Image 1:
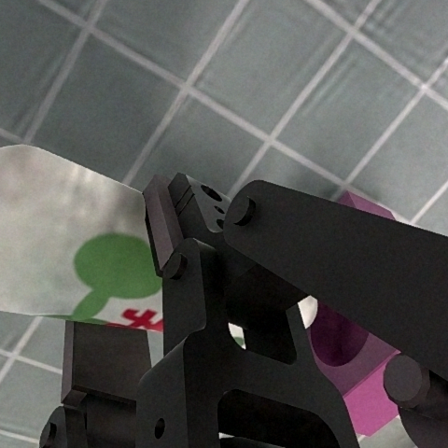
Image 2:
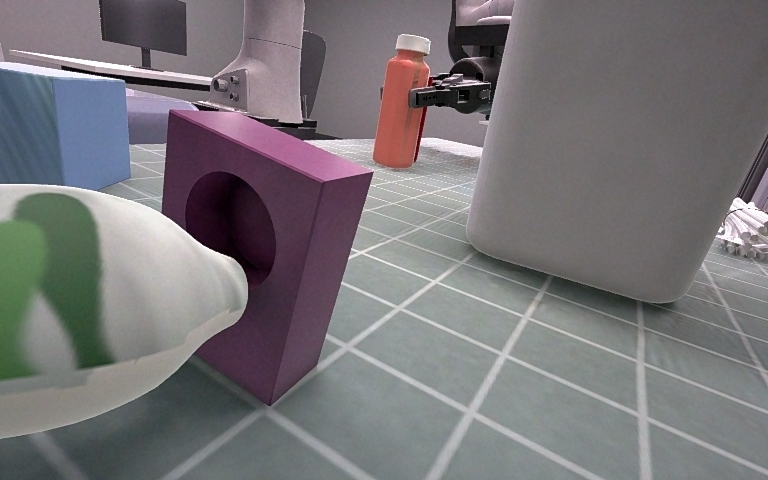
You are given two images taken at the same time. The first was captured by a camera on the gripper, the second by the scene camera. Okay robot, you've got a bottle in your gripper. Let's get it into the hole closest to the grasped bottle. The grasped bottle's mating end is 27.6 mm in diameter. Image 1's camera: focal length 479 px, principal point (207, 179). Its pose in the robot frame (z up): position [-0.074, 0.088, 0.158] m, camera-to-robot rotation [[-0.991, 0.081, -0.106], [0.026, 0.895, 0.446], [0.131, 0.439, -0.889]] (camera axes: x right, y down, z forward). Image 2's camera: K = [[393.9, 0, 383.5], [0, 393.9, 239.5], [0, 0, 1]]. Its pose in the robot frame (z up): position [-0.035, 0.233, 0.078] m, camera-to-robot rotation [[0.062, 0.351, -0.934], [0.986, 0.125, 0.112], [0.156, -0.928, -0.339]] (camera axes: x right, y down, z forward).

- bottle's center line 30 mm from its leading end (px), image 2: (83, 301)
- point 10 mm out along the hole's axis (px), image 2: (194, 242)
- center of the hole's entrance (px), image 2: (227, 233)
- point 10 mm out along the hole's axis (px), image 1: (315, 310)
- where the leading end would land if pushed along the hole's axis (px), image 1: (316, 313)
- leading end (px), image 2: (225, 291)
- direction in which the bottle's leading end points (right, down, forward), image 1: [0.74, 0.33, 0.58]
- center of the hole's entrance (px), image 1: (339, 318)
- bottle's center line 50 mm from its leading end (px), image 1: (195, 277)
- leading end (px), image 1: (299, 307)
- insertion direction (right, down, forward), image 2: [0.44, -0.24, 0.87]

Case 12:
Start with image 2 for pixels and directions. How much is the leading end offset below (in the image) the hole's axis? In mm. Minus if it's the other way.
13

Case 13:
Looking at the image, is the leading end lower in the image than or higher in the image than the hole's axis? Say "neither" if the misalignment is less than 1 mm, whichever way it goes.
lower
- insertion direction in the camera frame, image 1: [0.87, 0.38, 0.31]

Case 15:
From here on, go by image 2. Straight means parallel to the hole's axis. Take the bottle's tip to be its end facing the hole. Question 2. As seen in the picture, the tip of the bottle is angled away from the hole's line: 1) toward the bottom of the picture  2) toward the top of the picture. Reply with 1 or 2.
1

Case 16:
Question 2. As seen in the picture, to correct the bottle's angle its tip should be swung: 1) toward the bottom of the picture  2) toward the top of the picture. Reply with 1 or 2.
2
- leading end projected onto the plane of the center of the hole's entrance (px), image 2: (248, 280)
